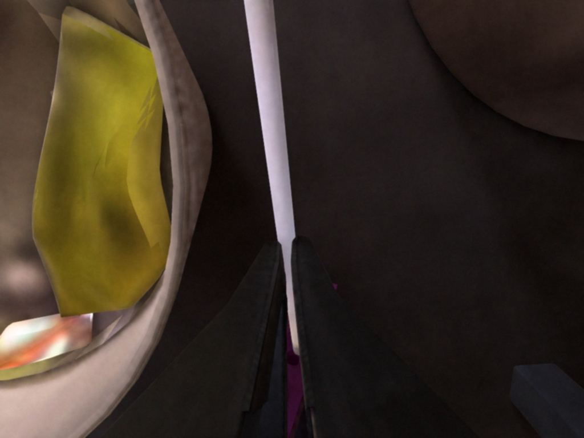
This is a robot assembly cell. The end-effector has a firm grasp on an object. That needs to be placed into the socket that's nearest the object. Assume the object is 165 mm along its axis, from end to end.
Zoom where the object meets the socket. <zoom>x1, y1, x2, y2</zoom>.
<zoom>250, 320, 350, 420</zoom>
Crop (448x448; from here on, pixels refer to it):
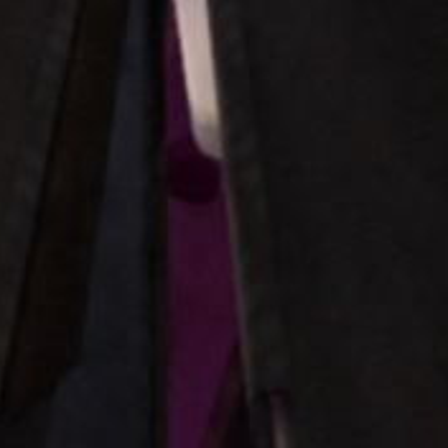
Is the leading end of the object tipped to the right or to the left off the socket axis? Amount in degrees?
Unclear from this view: somewhere between 20.0° left and 11.0° right. A closer look or another angle would help.
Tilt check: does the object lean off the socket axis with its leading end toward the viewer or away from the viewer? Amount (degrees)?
Hard to tell from this view: somewhere between 21.0° toward and 10.0° away. I'd look again from closer, or from another side.
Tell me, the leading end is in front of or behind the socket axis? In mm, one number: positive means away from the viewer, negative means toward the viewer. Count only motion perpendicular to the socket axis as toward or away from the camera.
+1.9
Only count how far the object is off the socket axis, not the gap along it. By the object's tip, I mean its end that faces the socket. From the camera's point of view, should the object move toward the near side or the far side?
Toward the near side.
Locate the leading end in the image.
[222, 135]
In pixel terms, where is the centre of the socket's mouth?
[195, 168]
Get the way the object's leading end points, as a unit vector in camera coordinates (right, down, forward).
[0.06, 0.69, 0.72]
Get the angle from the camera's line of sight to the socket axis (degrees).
19.7°
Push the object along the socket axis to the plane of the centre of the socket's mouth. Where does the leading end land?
[222, 150]
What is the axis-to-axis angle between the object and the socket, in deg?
3.2°
